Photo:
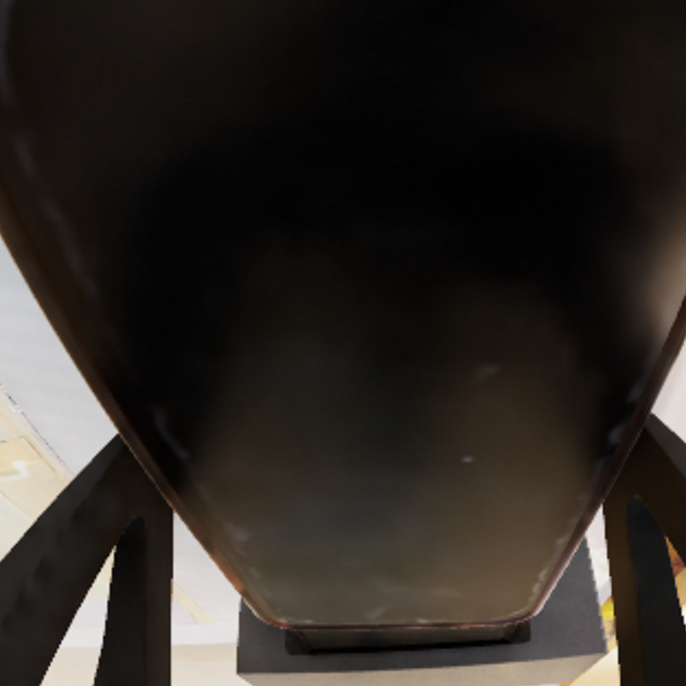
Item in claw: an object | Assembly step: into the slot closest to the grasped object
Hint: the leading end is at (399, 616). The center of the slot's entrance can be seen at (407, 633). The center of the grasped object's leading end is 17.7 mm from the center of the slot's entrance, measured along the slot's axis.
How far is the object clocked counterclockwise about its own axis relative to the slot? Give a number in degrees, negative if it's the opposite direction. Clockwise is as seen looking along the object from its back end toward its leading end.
-2

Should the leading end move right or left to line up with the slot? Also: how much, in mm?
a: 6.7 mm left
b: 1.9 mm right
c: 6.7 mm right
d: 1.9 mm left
b

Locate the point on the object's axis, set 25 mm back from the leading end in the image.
(395, 580)

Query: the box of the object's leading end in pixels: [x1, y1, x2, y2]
[288, 598, 510, 631]

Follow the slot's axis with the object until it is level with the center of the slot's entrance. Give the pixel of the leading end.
(401, 634)

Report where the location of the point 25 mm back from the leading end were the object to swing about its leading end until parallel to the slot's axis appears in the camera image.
(396, 582)

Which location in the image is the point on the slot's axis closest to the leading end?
(406, 615)
